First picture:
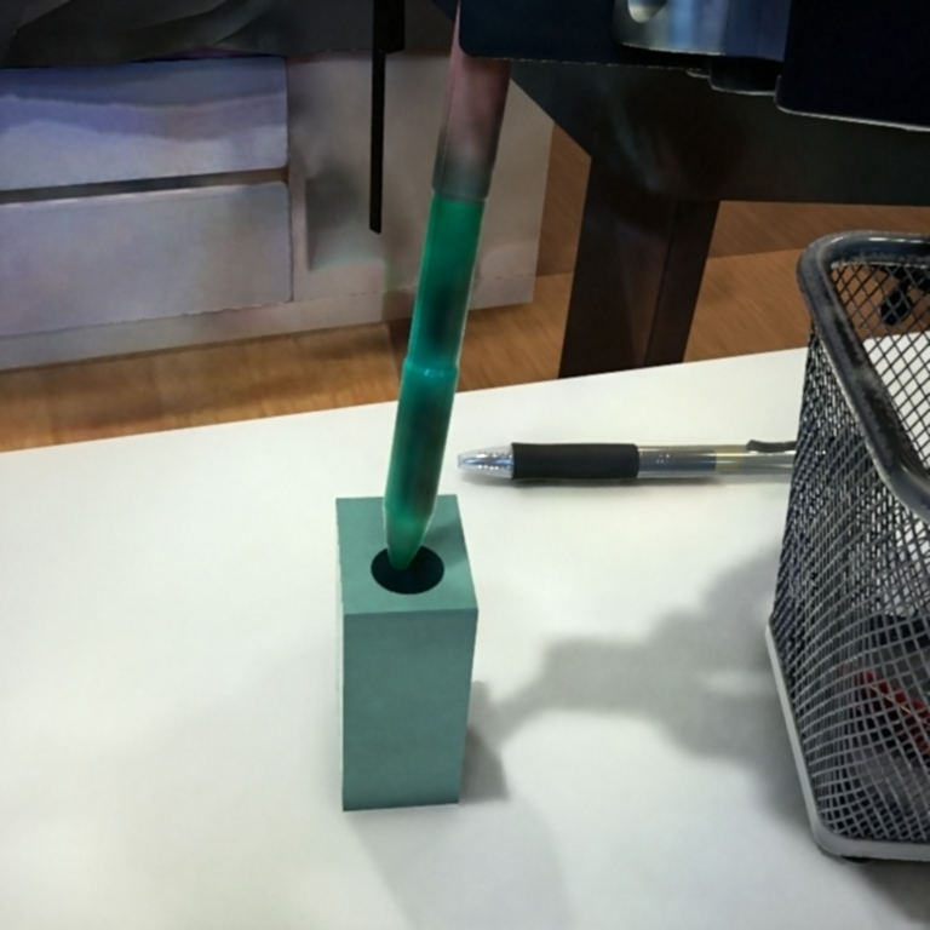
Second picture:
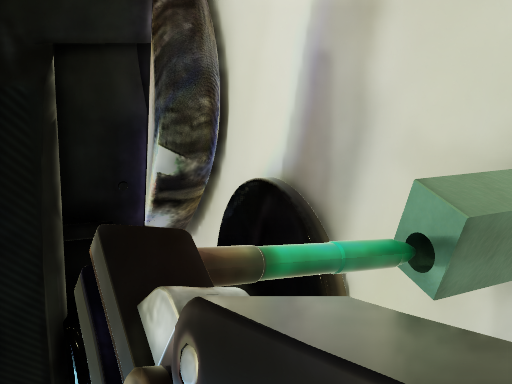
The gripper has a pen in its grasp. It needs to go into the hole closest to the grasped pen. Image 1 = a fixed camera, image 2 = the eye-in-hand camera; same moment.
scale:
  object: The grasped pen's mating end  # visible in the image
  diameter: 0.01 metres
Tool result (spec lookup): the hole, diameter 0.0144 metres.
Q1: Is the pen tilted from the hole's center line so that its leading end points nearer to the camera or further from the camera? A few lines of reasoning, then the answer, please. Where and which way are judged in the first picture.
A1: If it were straight, the pen would be seen about 47° from end-on
It's seen about 59° from end-on
Its back end leans 59 - 47 = 12° further from the camera, so its leading end points nearer to the camera
Final answer: nearer
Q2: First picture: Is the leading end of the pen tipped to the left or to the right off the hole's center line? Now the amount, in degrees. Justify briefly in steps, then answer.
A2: Leading end at [399, 566]
50 mm back along its center line: [438, 323]
If it were straight, that would be at [408, 348]
The difference has a component of 29.0 px to the right
At about 5.83 px/mm, that's 29.0 / 5.83 = 5.0 mm
Its back end leans asin(5.0 / 50) = 6° that way, so its leading end points to the left
Final answer: left, 6°
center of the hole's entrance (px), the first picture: [407, 568]
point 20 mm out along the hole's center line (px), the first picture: [411, 489]
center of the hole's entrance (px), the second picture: [419, 252]
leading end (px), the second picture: [412, 251]
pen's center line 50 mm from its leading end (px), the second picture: [314, 259]
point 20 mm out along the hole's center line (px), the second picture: [375, 261]
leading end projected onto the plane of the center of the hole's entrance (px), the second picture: [415, 251]
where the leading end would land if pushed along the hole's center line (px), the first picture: [398, 570]
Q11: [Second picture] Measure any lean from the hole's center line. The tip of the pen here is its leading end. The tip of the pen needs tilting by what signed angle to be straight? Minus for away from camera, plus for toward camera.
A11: +13°
